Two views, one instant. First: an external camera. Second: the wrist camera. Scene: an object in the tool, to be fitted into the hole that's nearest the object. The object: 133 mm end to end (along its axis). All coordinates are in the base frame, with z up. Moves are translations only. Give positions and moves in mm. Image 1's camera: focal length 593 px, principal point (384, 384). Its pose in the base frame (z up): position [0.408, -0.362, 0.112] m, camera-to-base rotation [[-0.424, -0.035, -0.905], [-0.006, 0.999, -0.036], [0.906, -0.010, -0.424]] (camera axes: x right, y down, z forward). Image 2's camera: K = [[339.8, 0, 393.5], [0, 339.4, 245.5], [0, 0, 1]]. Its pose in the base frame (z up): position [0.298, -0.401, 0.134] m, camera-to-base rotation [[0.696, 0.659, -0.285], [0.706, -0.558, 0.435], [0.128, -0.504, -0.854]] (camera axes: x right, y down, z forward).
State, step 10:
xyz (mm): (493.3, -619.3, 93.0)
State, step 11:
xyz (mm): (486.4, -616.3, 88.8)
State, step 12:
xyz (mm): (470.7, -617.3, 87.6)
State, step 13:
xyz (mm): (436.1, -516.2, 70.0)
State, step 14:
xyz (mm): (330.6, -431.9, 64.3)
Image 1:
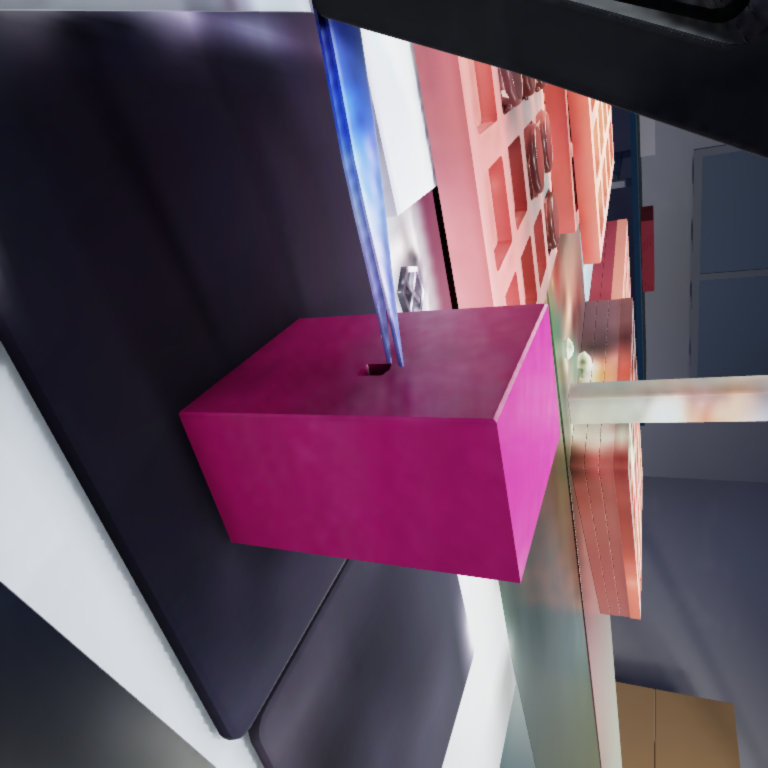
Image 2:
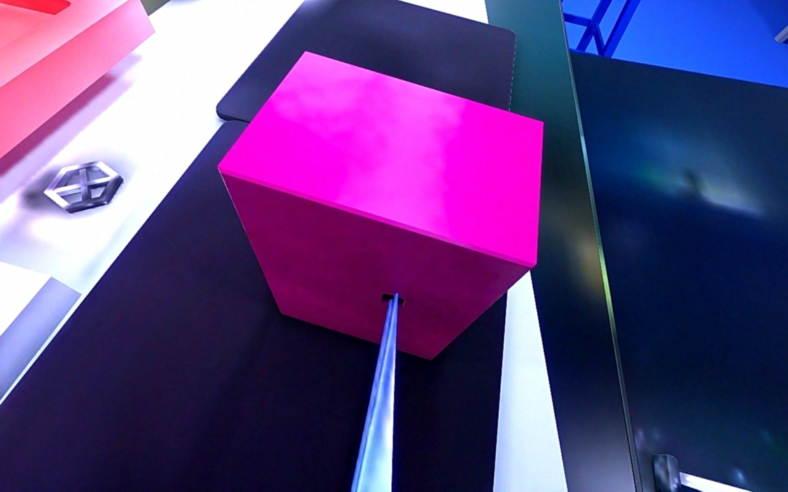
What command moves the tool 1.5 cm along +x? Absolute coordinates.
(345.6, -431.9, 64.3)
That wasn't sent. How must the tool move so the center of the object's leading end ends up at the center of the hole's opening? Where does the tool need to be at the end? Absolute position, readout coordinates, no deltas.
(330.1, -430.8, 58.8)
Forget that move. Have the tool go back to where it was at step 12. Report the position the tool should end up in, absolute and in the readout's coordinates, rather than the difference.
(470.7, -617.3, 87.6)
